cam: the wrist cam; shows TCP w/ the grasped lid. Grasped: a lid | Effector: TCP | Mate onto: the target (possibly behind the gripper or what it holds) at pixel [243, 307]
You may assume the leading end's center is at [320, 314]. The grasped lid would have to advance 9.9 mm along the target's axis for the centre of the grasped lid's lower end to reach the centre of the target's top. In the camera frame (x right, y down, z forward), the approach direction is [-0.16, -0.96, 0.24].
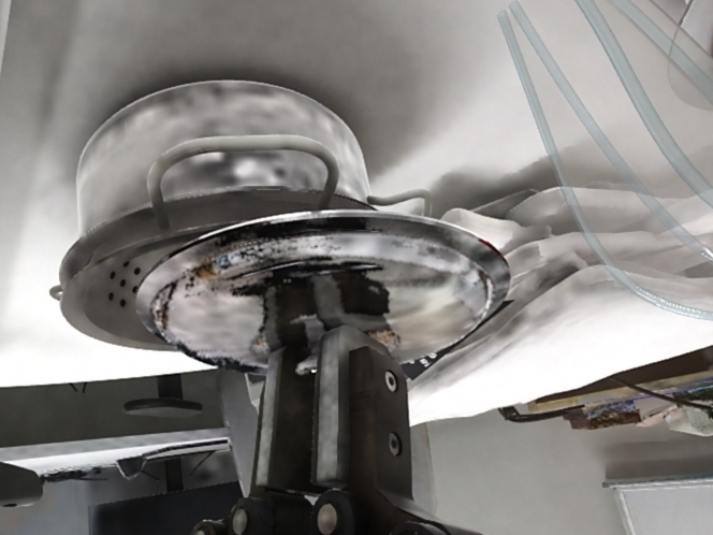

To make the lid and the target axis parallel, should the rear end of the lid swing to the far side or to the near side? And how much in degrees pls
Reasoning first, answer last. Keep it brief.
If it were straight, the lid would be seen about 73° from end-on
It's seen about 68° from end-on
Its rear end leans 73 - 68 = 5° to the near side, so its leading end points to the far side
Answer: 5 deg to the far side

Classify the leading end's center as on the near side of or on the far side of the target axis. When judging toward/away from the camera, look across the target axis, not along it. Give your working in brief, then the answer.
Leading end at [320, 314], target at [243, 307]
Gap along the axis ≈ 9.9 mm
Pushed straight on, it lands at [314, 281]
Its miss has a component of 15.1 px to the near side
Scale that way ≈ 1.18 px/mm
Offset = 15.1 / 1.18 = 12.8 mm
Answer: Near side

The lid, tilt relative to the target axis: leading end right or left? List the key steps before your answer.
Leading end at [320, 314]
10 mm back along its center line: [323, 348]
If it were straight, that would be at [327, 349]
The difference has a component of 4.1 px left
At about 3.67 px/mm, that's 4.1 / 3.67 = 1.1 mm
Its rear end leans asin(1.1 / 10) = 6° that way, so its leading end points right
Answer: Right
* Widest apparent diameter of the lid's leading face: 376 px
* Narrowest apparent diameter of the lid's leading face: 153 px
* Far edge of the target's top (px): [259, 346]
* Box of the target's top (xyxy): [59, 223, 406, 352]
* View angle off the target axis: 71 deg
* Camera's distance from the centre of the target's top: 14.0 cm
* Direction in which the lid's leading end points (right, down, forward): [-0.05, -0.95, 0.32]
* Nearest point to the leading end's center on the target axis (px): [247, 338]
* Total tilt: 8 deg
